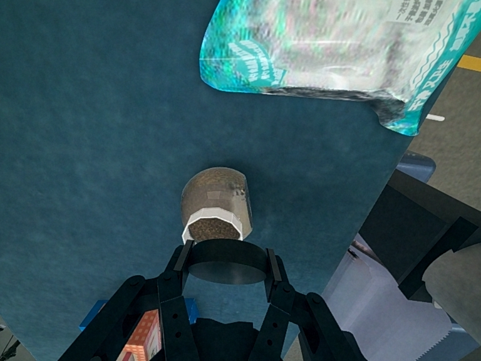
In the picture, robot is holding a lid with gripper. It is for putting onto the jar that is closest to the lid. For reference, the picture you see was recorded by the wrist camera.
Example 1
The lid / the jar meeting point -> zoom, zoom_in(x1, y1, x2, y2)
zoom_in(120, 160, 310, 350)
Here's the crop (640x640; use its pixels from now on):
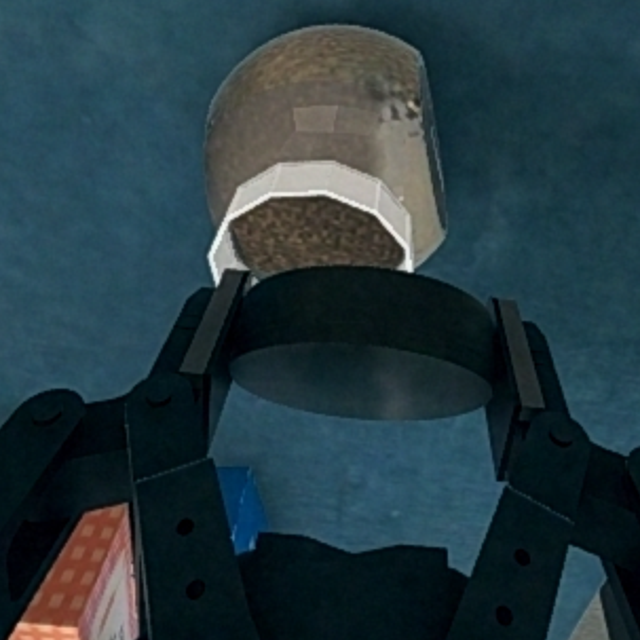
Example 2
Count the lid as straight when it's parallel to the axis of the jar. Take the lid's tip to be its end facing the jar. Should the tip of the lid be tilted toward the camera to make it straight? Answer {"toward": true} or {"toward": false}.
{"toward": false}
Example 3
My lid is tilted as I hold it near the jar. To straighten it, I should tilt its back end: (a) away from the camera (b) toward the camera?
b
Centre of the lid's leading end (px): (367, 317)
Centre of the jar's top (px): (311, 272)
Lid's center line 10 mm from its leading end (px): (363, 358)
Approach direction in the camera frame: [0.02, -0.44, 0.90]
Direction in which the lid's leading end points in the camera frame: [0.06, -0.74, 0.67]
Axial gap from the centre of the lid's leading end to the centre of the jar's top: 13.9 mm
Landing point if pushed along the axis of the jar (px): (371, 278)
